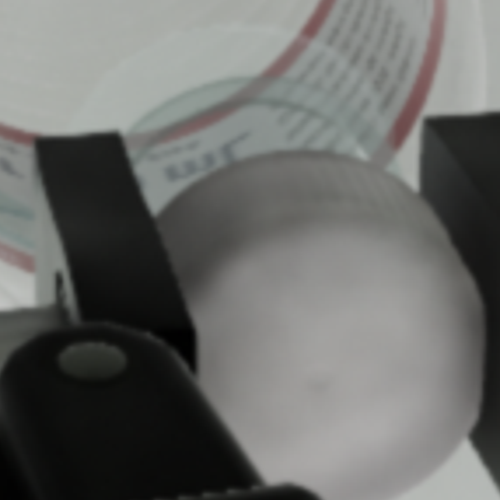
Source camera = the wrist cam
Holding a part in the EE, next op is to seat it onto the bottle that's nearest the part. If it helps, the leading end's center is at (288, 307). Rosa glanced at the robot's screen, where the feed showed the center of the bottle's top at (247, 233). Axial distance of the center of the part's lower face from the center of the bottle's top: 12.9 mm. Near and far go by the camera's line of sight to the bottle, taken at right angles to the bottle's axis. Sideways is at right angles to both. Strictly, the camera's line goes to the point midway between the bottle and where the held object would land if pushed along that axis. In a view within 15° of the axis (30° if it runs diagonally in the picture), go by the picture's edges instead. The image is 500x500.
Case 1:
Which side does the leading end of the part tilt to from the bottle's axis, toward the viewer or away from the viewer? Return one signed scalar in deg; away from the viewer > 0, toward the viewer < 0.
3
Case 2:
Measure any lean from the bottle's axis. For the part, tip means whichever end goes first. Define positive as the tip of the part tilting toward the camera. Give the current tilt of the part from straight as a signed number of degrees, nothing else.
-3
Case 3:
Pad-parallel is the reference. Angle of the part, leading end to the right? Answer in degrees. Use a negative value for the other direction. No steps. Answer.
0
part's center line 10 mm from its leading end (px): (316, 370)
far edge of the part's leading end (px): (349, 441)
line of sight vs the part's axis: 31°
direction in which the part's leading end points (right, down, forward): [-0.06, -0.34, 0.94]
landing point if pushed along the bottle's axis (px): (252, 231)
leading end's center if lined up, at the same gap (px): (282, 309)
